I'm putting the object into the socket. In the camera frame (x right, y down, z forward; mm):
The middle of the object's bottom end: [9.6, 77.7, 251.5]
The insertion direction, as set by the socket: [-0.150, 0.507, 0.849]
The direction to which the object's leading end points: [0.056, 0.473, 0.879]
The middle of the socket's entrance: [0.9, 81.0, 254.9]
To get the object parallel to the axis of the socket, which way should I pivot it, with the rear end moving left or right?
Right

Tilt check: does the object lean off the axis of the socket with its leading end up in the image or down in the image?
Up

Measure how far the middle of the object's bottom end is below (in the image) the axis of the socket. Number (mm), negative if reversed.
-1.1

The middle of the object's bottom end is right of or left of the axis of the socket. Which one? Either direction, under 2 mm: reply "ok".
Right
